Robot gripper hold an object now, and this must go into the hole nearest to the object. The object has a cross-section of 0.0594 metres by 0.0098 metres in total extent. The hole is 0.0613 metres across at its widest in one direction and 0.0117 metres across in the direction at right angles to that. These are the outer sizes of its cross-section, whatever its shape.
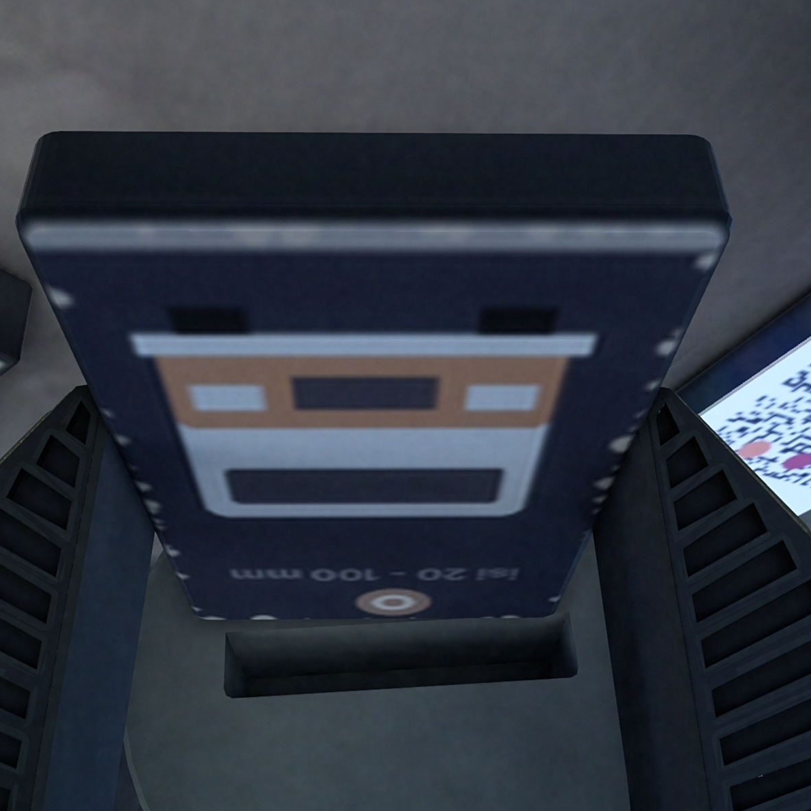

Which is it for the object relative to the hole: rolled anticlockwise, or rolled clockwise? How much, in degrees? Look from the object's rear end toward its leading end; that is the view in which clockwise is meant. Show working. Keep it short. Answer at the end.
Across its leading end, its midline runs from (198, 594) to (550, 592)
Matched to the hole, that would run from (198, 602) to (549, 584)
So it's rolled about 3° clockwise
Final answer: Clockwise, 3°
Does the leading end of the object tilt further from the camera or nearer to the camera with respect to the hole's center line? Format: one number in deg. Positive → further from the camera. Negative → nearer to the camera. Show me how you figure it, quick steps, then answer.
If it were straight, the object would be seen about 21° from end-on
It's seen about 21° from end-on
Its rear end leans 21 - 21 = 0°
Final answer: 0
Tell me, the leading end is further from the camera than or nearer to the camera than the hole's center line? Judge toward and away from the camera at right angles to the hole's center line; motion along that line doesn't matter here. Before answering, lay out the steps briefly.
Leading end at (375, 593), hole at (400, 654)
Gap along the axis ≈ 12.8 mm
Pushed straight in, it lands at (376, 619)
Its miss has a component of 35.0 px further from the camera
Scale that way ≈ 5.53 px/mm
Offset = 35.0 / 5.53 = 6.3 mm
Final answer: Further
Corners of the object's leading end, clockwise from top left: (201, 566), (547, 564), (553, 620), (195, 622)
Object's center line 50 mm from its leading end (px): (375, 444)
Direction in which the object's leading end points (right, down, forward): [-0.02, 0.54, 0.84]
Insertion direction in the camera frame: [0.00, 0.54, 0.84]
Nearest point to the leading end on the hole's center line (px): (401, 629)
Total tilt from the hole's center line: 1°
